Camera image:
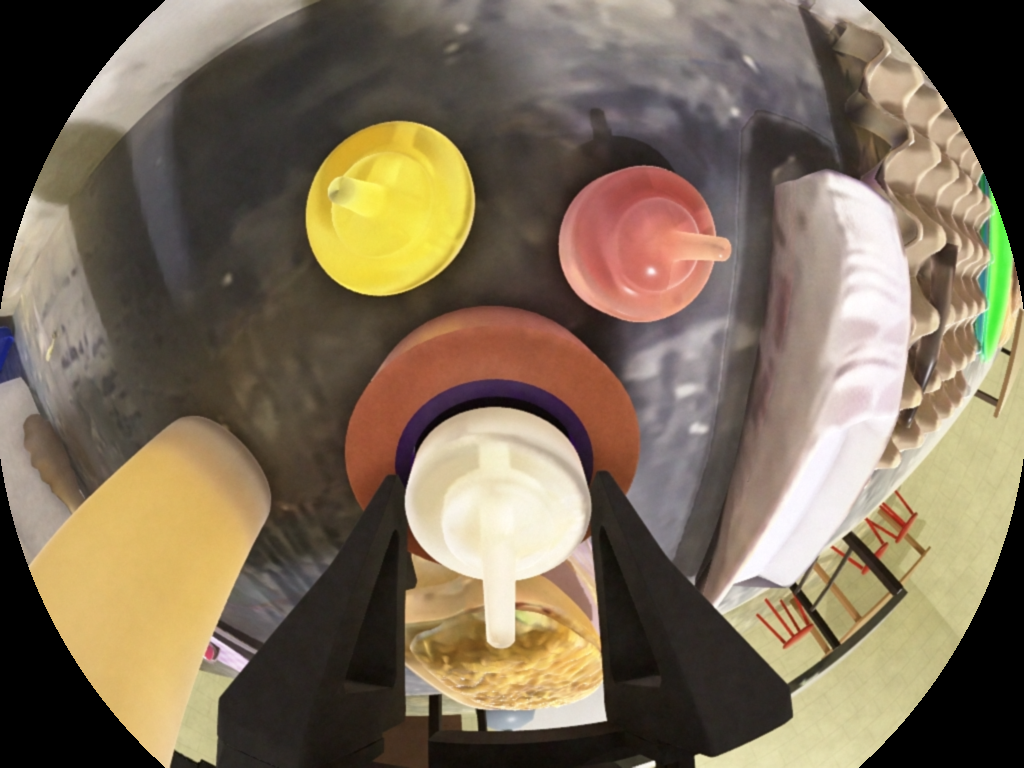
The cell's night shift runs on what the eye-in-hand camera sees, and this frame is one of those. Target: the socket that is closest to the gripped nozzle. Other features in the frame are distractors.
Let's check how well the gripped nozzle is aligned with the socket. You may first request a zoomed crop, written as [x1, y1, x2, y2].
[270, 280, 680, 690]
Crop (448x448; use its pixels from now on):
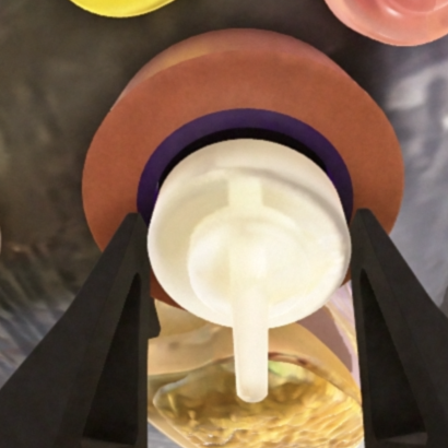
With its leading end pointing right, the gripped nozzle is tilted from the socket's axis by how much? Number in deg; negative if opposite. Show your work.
Leading end at (249, 226)
50 mm back along its center line: (251, 379)
If it were straight, that would be at (269, 381)
The difference has a component of 17.9 px left
At about 5.25 px/mm, that's 17.9 / 5.25 = 3.4 mm
Its rear end leans asin(3.4 / 50) = 4° that way, so its leading end points right
Answer: 4
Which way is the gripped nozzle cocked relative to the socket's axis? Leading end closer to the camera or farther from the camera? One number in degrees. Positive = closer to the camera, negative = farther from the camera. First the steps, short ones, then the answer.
If it were straight, the gripped nozzle would be seen about 39° from end-on
It's seen about 38° from end-on
Its rear end leans 39 - 38 = 1° closer to the camera, so its leading end points farther from the camera
Answer: -1
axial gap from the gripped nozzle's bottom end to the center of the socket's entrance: 4.2 mm
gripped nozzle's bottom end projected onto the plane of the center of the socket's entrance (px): (248, 217)
